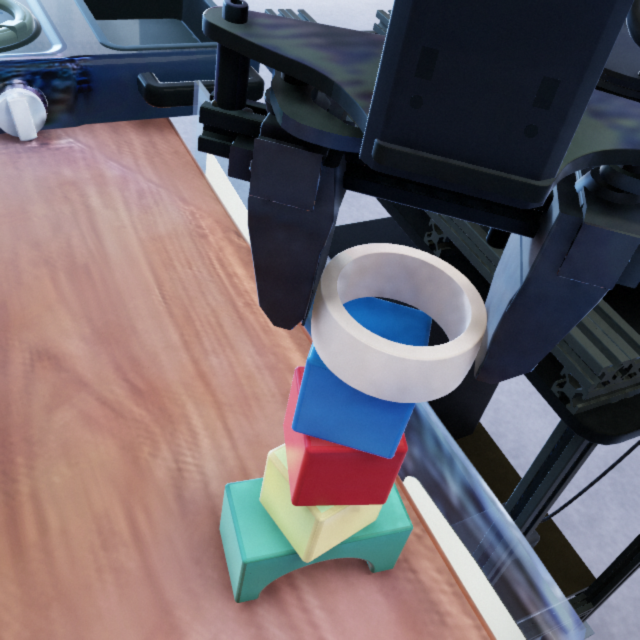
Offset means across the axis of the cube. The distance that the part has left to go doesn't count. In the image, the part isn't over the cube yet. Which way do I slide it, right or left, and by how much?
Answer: Left, 4 mm

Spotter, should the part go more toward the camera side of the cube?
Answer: No
